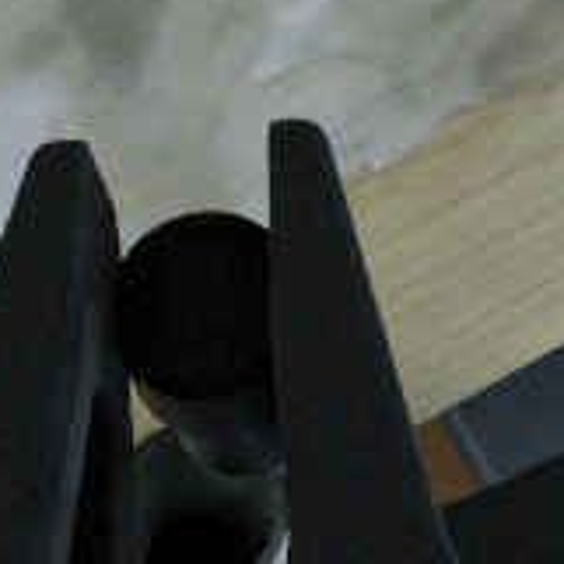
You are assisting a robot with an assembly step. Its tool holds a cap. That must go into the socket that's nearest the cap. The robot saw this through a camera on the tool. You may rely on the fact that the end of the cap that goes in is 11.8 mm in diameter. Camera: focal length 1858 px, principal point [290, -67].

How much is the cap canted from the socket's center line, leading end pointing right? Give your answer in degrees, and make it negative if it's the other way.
8

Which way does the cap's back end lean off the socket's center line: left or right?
Left

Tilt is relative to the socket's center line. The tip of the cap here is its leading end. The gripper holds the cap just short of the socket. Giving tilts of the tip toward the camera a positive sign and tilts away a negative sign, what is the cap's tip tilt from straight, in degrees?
-4°

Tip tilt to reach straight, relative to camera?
4° toward the camera.

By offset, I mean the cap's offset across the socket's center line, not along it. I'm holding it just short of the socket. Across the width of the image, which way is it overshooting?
To the right.

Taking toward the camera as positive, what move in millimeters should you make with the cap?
7.7 mm

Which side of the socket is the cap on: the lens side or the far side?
the far side
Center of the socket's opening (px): [198, 507]
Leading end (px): [248, 403]
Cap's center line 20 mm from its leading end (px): [211, 319]
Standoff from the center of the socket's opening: 1.2 mm
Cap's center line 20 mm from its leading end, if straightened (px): [250, 296]
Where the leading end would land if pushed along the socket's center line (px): [248, 409]
